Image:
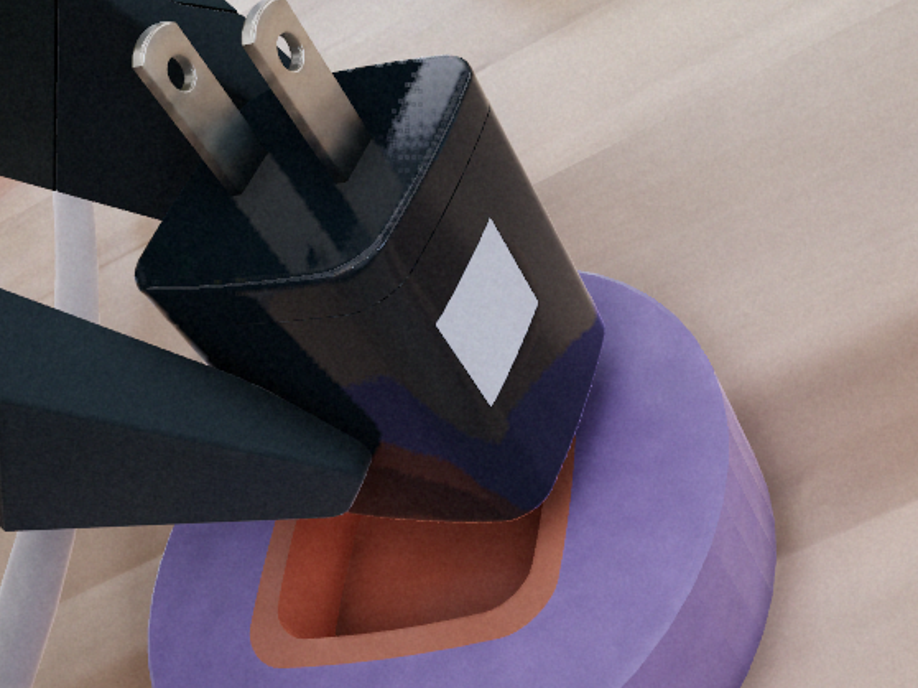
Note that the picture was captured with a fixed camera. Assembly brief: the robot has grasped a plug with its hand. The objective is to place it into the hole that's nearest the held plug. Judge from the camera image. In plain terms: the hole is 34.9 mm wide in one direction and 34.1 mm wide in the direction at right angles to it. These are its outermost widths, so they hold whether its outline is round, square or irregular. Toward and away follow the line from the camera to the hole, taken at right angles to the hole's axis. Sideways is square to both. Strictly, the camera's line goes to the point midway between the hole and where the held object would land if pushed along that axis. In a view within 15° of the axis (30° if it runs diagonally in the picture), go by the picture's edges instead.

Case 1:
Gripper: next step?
Roll the plug 13.2° counterclockwise, as seen from its top. Shift the plug 11.4 mm left. Then guide it straight in.

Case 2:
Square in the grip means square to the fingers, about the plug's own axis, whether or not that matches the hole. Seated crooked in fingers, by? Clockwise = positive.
+5.6°

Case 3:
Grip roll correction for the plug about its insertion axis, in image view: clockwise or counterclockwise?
counterclockwise

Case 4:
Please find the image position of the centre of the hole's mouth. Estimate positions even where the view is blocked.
[415, 498]

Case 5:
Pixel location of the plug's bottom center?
[470, 411]

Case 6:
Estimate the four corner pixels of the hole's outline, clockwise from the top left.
[326, 412], [558, 360], [531, 610], [261, 648]

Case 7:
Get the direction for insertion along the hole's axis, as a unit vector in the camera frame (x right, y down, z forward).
[0.40, 0.62, 0.67]

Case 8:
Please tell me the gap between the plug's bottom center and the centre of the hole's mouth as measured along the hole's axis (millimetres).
4.9 mm

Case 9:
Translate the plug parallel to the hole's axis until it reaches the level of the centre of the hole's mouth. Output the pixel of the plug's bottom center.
[488, 436]

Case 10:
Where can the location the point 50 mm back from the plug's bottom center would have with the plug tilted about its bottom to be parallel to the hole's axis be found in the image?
[217, 68]
